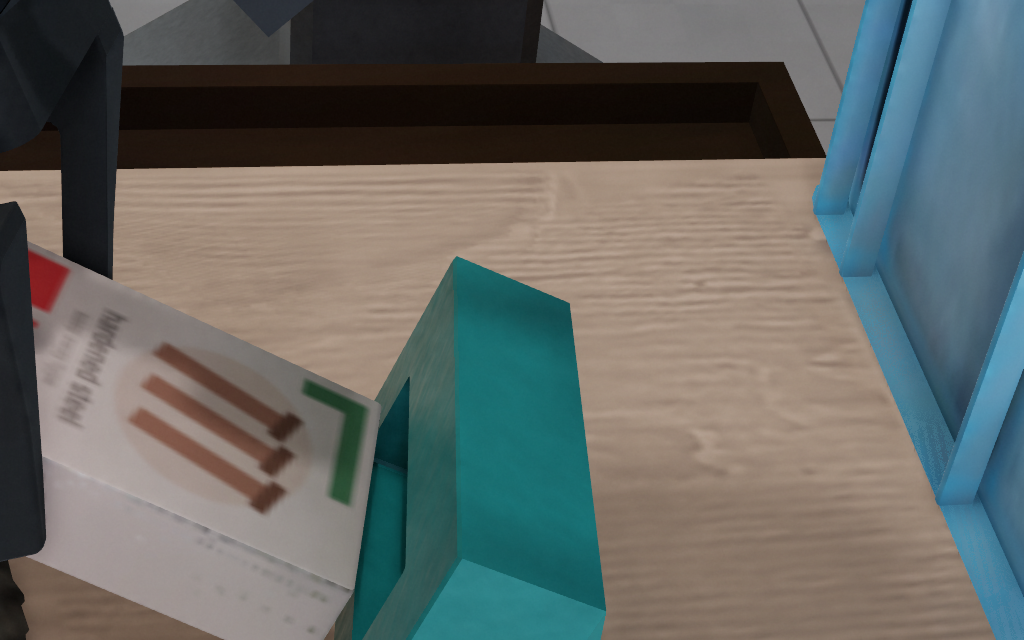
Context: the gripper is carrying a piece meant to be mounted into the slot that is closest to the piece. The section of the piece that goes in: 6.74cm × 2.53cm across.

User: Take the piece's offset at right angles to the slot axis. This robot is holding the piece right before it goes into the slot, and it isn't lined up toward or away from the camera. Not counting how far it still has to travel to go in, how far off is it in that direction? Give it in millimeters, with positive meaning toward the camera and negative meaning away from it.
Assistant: -5.3 mm
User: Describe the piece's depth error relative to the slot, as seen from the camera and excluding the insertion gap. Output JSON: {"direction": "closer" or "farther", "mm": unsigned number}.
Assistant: {"direction": "farther", "mm": 5.3}
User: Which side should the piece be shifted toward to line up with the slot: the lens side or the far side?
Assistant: the lens side
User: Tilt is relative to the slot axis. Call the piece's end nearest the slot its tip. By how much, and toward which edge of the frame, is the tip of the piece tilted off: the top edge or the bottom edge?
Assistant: 3° toward the bottom edge
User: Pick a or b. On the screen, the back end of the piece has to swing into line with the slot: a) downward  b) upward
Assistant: a
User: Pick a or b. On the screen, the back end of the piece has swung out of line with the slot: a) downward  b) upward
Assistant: b
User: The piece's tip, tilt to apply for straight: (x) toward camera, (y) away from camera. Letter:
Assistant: y
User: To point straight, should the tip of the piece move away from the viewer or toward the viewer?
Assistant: away
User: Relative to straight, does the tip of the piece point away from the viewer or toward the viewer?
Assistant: toward
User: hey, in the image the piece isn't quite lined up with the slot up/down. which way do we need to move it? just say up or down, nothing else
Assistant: up
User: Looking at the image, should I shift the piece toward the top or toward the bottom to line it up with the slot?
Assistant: Shift it toward the top of the image.
